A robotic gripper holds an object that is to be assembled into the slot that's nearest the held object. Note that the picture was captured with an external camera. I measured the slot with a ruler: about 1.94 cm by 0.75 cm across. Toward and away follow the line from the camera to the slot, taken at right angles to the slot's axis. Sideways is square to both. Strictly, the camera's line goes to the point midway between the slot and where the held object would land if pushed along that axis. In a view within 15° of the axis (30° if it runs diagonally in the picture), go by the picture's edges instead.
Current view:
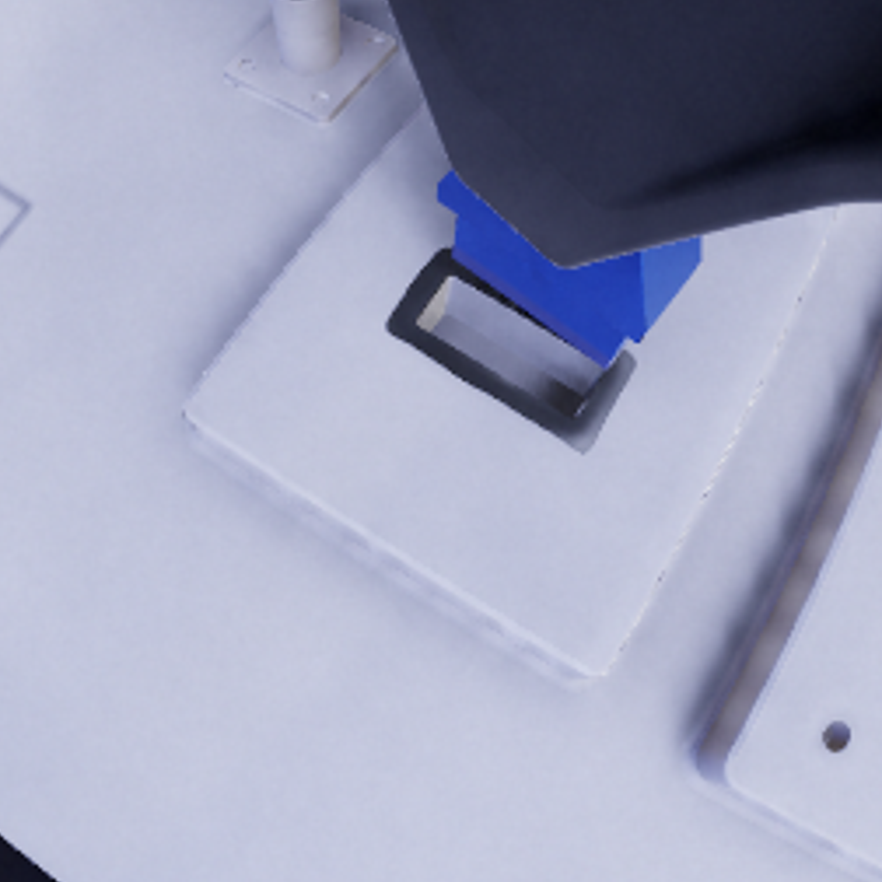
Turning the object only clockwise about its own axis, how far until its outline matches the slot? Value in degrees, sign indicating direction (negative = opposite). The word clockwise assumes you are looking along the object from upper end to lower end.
-7
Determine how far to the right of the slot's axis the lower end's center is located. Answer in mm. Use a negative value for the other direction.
1.3
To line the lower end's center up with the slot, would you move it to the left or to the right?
left
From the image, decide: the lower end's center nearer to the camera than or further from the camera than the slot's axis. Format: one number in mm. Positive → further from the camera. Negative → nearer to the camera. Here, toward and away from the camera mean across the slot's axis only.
3.2
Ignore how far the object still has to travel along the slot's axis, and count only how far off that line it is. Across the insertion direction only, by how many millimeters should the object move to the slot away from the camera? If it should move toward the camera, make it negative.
-3.2 mm
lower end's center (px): (547, 289)
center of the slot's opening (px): (512, 343)
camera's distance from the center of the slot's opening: 8.3 cm
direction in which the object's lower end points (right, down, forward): [-0.05, 0.30, 0.95]
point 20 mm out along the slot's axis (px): (546, 249)
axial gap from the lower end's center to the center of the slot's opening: 7.7 mm
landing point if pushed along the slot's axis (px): (534, 322)
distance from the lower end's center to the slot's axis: 3.5 mm
